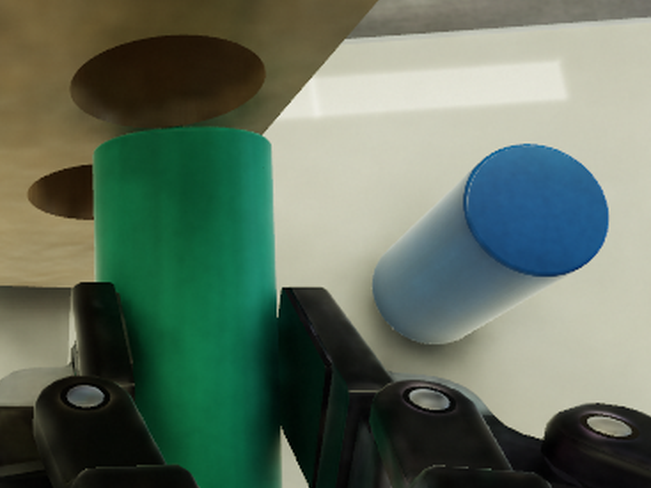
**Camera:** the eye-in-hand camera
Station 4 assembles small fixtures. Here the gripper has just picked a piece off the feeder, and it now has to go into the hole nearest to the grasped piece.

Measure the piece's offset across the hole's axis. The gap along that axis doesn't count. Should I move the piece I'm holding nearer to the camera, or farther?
I should move it nearer.
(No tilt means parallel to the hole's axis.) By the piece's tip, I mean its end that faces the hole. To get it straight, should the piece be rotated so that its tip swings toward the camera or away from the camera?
Away from the camera
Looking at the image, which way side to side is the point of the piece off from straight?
Right
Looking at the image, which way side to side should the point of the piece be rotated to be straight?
Left
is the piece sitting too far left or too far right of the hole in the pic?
too far right
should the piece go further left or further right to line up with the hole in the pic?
further left
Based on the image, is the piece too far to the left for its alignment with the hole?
No
